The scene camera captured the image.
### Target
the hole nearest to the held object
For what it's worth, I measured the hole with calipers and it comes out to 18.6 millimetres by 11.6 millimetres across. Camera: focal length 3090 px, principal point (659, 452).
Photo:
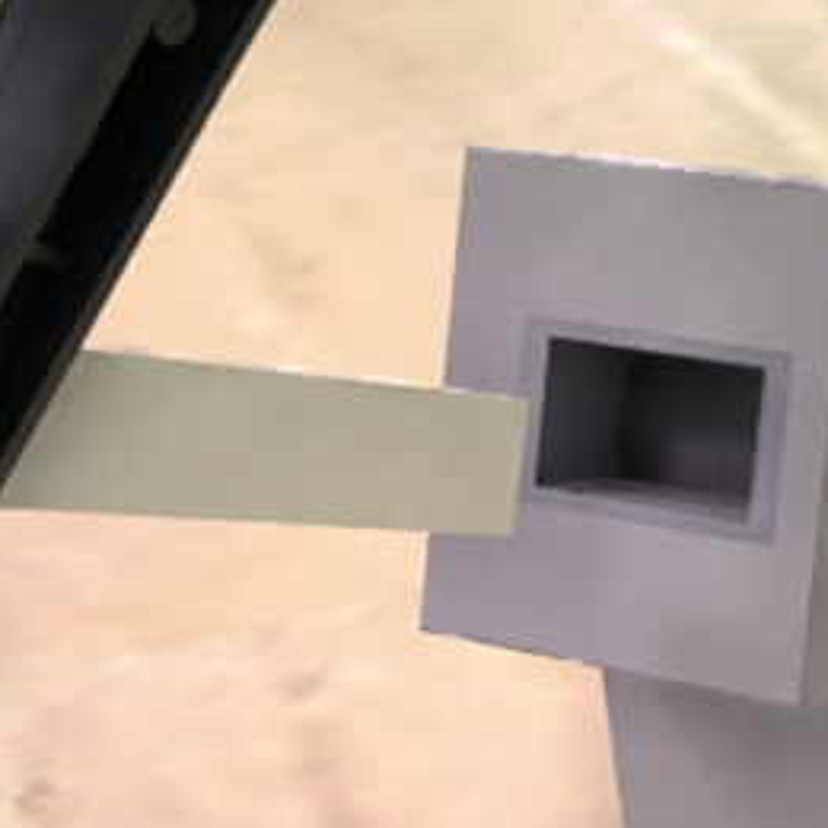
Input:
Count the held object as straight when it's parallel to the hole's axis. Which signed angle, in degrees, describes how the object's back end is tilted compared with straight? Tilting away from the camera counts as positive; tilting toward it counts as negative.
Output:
+7°
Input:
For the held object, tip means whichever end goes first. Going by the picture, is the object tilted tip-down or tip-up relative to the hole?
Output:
tip-down
